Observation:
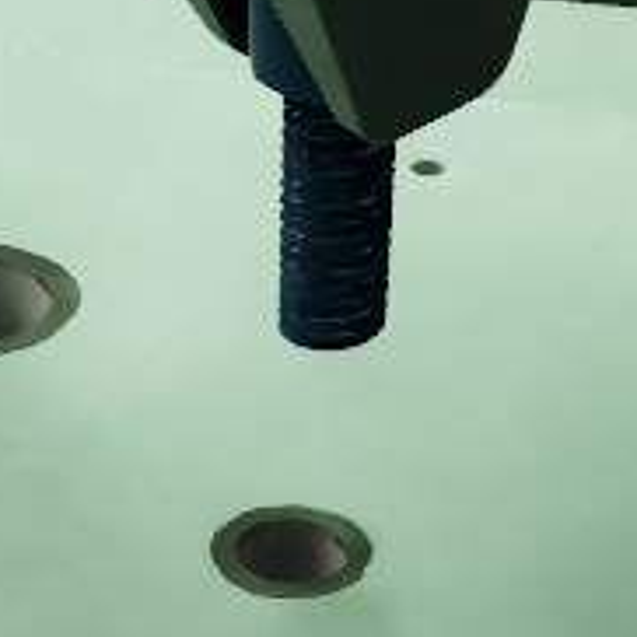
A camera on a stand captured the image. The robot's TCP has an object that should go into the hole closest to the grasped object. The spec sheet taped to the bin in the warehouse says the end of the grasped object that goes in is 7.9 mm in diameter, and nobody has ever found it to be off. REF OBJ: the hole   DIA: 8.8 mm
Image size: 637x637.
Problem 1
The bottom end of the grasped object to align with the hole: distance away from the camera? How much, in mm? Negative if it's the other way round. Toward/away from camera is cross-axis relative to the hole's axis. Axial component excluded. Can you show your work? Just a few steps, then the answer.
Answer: Lower end at (331,323), hole at (290,550)
Gap along the axis ≈ 19.4 mm
Pushed straight in, it lands at (312,543)
Its miss has a component of 8.2 px farther from the camera
Scale that way ≈ 7.22 px/mm
Offset = 8.2 / 7.22 = 1.1 mm
So: -1.1
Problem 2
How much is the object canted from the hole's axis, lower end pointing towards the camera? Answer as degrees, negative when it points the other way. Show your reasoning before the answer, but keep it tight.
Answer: If it were straight, the object would be seen about 61° from end-on
It's seen about 58° from end-on
Its top leans 61 - 58 = 3° closer to the camera, so its lower end points farther from the camera
So: -3
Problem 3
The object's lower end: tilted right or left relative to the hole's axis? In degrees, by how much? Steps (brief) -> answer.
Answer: Lower end at (331,323)
10 mm back along its center line: (336,198)
If it were straight, that would be at (342,195)
The difference has a component of 5.9 px left
At about 14.33 px/mm, that's 5.9 / 14.33 = 0.4 mm
Its top leans asin(0.4 / 10) = 2° that way, so its lower end points right
So: 2 degrees right
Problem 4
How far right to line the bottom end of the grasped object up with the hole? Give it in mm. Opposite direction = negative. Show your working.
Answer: Lower end at (331,323), hole at (290,550)
Gap along the axis ≈ 19.4 mm
Pushed straight in, it lands at (312,543)
Its miss has a component of 21.6 px right
Scale that way ≈ 12.78 px/mm
Offset = 21.6 / 12.78 = 1.7 mm
So: -1.7
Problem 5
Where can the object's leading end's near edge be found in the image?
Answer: (329,353)
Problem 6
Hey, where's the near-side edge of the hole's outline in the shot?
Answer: (287,583)
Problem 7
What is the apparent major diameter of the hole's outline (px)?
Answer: 113
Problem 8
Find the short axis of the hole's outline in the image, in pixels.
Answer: 64
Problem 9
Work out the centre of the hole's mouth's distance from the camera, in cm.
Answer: 18.8 cm
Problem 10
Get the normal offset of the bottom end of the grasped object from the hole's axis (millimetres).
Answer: 2.0
